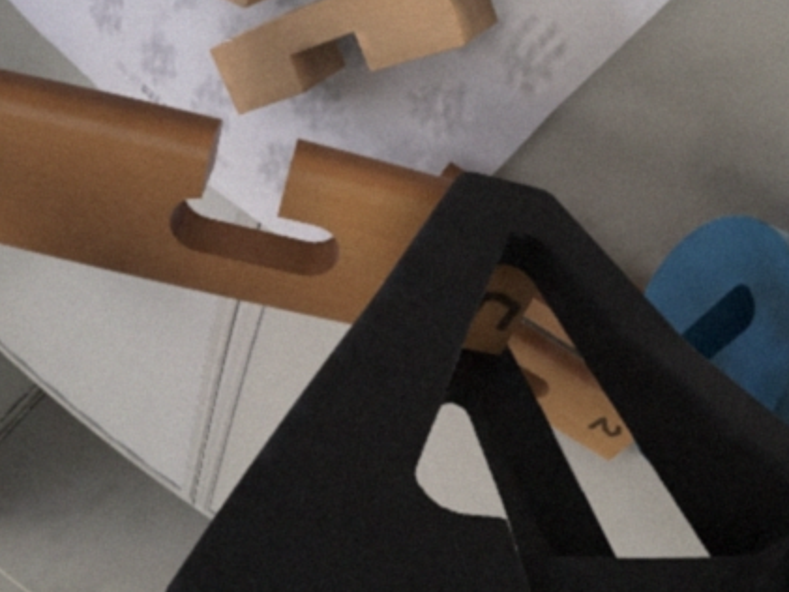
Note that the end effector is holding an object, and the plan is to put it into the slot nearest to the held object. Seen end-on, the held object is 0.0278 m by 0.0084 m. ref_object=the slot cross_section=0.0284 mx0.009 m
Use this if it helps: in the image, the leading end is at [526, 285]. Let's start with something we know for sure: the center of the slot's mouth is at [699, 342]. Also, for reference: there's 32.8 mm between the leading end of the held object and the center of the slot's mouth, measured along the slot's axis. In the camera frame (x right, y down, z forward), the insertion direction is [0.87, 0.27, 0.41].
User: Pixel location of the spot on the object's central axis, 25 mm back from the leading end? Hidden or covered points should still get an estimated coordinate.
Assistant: [375, 249]
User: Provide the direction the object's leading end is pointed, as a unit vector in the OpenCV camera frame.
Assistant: [0.89, 0.21, 0.40]
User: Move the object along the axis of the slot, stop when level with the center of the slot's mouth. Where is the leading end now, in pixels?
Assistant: [684, 336]
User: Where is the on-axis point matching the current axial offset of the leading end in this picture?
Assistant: [537, 290]
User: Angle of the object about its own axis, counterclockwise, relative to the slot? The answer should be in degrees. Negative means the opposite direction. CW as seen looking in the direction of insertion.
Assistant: 11
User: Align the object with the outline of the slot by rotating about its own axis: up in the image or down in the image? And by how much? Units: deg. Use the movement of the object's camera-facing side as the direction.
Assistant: 11 degrees down
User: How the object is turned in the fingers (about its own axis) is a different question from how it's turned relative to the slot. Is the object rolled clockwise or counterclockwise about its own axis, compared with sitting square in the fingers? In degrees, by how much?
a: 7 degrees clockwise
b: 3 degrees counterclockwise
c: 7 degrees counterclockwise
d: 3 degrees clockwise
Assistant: c
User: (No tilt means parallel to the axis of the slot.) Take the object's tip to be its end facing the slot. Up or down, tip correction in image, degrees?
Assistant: Down 4°
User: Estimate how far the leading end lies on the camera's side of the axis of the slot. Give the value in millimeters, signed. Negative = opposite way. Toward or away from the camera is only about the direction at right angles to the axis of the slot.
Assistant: -4.8
